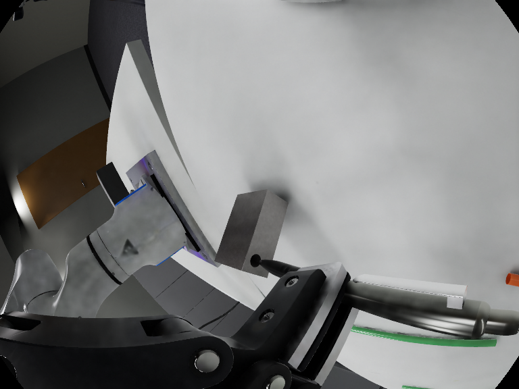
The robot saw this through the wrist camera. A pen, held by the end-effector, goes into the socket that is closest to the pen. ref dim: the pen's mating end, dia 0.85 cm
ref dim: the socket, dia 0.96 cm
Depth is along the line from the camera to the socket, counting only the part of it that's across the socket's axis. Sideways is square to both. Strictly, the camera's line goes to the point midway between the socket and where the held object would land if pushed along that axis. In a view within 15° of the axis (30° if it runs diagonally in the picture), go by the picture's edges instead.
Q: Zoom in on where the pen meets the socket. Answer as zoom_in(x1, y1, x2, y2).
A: zoom_in(210, 210, 310, 310)
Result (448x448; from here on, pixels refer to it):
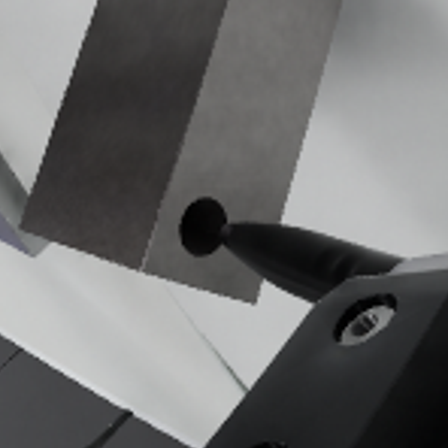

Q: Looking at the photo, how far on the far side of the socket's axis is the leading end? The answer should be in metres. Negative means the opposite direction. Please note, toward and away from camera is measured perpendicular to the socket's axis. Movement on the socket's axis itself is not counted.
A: -0.002

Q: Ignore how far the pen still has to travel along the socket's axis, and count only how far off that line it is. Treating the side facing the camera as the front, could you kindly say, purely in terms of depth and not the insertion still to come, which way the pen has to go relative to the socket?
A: Toward the back

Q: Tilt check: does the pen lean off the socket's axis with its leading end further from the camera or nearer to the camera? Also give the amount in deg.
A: Further, 17°

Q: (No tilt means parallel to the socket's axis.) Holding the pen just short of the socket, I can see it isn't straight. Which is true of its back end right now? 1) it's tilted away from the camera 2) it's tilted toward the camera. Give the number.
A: 2

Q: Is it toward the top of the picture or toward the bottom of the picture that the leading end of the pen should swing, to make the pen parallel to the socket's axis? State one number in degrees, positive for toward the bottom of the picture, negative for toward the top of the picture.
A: 4

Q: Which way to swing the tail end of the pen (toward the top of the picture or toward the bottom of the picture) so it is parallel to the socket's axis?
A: Up
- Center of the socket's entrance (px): [203, 227]
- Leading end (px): [229, 234]
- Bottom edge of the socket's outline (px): [196, 256]
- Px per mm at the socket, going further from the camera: 4.9
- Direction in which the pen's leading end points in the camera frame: [-0.37, 0.15, 0.92]
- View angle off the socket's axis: 39°
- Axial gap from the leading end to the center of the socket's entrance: 0.009 m
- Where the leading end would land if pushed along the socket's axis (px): [194, 226]
